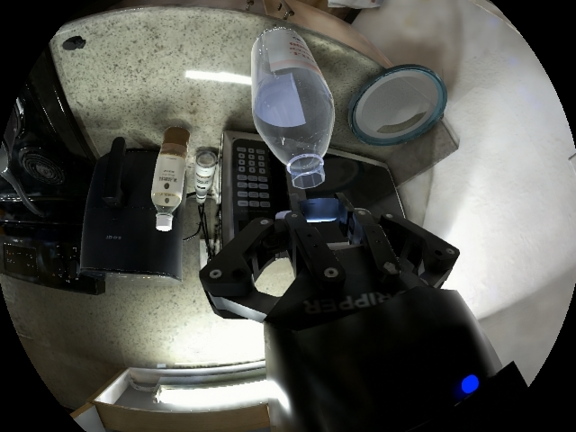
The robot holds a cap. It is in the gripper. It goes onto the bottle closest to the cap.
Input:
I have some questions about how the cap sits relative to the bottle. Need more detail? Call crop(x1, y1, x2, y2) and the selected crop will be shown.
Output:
crop(280, 140, 380, 240)
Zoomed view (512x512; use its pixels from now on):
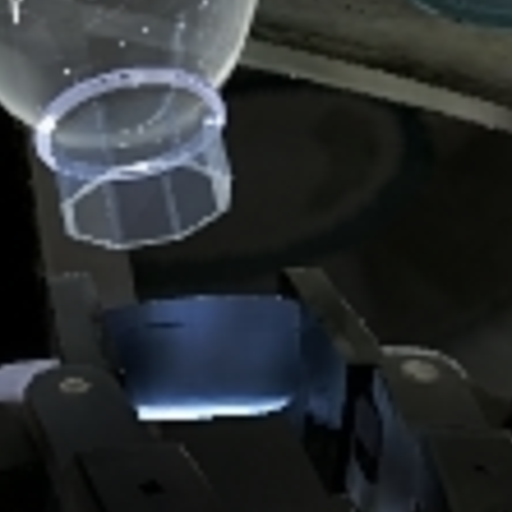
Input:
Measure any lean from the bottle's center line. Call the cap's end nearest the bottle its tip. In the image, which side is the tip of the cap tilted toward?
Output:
Right
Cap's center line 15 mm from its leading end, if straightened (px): (211, 399)
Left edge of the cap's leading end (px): (89, 316)
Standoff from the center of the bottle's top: 13.0 mm
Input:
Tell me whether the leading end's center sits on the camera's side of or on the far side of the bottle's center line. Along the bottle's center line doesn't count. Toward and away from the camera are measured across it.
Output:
Far side
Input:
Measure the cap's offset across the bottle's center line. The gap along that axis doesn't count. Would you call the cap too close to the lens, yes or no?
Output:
No
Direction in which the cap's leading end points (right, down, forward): [-0.05, -1.00, 0.06]
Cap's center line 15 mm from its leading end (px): (199, 405)
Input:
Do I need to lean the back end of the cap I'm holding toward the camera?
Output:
Yes.
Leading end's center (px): (193, 309)
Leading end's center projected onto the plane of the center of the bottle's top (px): (178, 236)
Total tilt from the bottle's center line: 16 deg
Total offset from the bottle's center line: 12.3 mm
